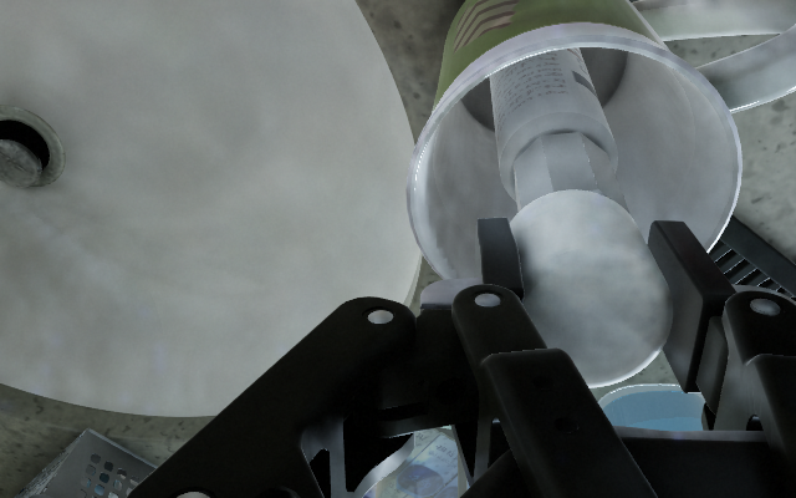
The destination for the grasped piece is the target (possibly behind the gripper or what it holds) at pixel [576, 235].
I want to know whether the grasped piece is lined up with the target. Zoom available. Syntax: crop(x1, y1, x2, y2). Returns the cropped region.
crop(370, 150, 690, 470)
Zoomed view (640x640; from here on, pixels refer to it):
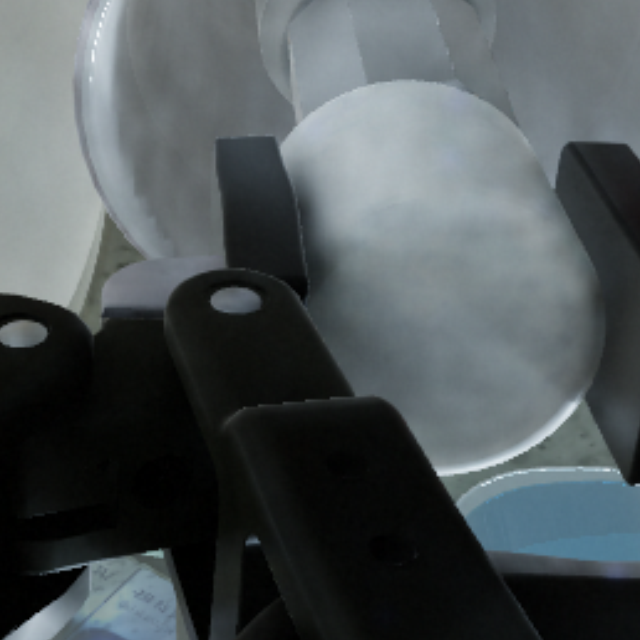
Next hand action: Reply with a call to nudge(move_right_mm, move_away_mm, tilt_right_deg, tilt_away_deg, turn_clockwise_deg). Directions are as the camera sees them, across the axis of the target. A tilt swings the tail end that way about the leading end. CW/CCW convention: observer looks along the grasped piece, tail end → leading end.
nudge(3.0, 5.4, -3, 12, 0)
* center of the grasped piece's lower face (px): (396, 208)
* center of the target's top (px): (412, 170)
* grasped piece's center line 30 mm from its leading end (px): (438, 325)
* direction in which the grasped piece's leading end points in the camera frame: [0.07, -0.40, 0.91]
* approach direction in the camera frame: [0.05, -0.58, 0.81]
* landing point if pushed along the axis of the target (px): (381, 143)
